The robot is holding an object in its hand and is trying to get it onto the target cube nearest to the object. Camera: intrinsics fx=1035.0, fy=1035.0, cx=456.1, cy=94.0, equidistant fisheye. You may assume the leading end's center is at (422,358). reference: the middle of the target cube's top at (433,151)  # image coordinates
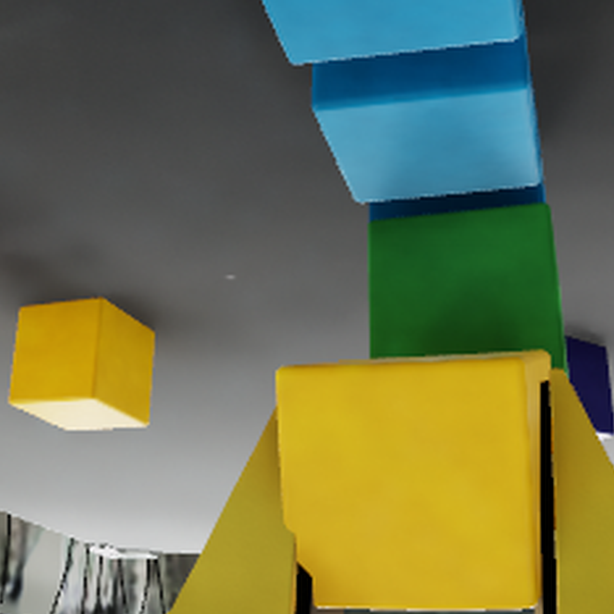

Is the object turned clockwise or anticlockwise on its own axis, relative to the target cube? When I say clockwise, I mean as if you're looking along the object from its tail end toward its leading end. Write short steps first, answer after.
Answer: Across its leading end, its midline runs from (312,362) to (538,352)
Matched to the target cube, that would run from (309,363) to (538,352)
So it's rolled about 5° anticlockwise
Answer: Anticlockwise

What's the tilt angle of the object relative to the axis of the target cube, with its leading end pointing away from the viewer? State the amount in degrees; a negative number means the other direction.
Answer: -20

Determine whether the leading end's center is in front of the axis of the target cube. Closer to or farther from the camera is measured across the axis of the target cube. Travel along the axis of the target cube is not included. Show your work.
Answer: Leading end at (422,358), target cube at (433,151)
Gap along the axis ≈ 32.7 mm
Pushed straight on, it lands at (415,140)
Its miss has a component of 10.8 px toward the viewer
Scale that way ≈ 3.46 px/mm
Offset = 10.8 / 3.46 = 3.1 mm
Answer: Yes

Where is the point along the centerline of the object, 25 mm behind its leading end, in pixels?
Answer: (433,547)

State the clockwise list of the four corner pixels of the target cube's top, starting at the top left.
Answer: (308,107), (530,84), (542,187), (354,206)

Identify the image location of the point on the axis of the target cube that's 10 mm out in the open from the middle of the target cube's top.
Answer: (436,212)

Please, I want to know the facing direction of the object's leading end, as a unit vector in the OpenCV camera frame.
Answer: [-0.06, -0.97, 0.23]
